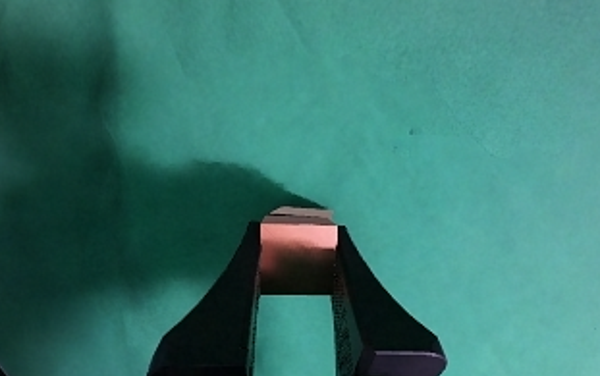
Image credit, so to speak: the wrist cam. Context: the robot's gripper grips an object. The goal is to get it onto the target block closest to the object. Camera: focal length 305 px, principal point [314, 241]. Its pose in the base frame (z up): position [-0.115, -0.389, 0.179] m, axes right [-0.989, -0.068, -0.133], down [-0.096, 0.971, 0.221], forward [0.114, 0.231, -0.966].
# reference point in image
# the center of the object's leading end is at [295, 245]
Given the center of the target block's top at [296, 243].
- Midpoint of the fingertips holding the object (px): [296, 238]
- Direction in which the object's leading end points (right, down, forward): [-0.10, -0.19, 0.98]
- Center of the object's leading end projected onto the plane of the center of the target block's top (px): [297, 243]
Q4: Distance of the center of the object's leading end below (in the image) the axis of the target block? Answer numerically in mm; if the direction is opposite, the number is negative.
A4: 0.0
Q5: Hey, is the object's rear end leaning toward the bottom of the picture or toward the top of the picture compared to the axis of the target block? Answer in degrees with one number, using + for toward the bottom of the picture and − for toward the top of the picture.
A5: -2
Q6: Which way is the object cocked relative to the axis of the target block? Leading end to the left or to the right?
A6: Left
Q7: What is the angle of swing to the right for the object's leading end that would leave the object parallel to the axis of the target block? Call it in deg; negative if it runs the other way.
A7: 13
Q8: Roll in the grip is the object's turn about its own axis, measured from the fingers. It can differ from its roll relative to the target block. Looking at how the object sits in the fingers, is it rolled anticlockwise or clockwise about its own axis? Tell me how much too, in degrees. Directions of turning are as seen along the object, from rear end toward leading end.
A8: 1° anticlockwise
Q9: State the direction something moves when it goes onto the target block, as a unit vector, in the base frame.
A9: [0.00, 0.00, -1.00]
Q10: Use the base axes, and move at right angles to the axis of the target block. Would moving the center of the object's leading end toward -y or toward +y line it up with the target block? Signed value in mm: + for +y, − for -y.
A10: 0.0
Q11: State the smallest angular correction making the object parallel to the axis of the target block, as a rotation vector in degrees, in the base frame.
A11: [-3, 13, 0]
